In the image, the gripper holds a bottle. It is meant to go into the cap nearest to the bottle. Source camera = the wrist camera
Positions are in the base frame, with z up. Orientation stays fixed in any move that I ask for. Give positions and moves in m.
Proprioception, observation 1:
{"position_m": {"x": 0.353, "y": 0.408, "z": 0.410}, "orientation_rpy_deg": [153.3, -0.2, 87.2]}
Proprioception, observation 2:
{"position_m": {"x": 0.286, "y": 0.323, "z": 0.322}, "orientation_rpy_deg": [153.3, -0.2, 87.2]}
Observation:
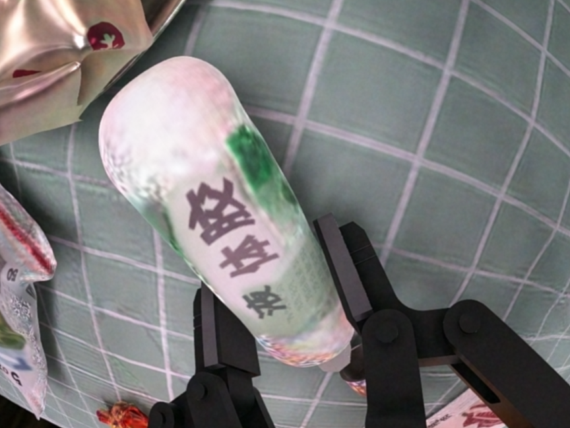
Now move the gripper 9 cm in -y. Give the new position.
{"x": 0.286, "y": 0.233, "z": 0.322}
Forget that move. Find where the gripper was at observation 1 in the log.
{"x": 0.353, "y": 0.408, "z": 0.410}
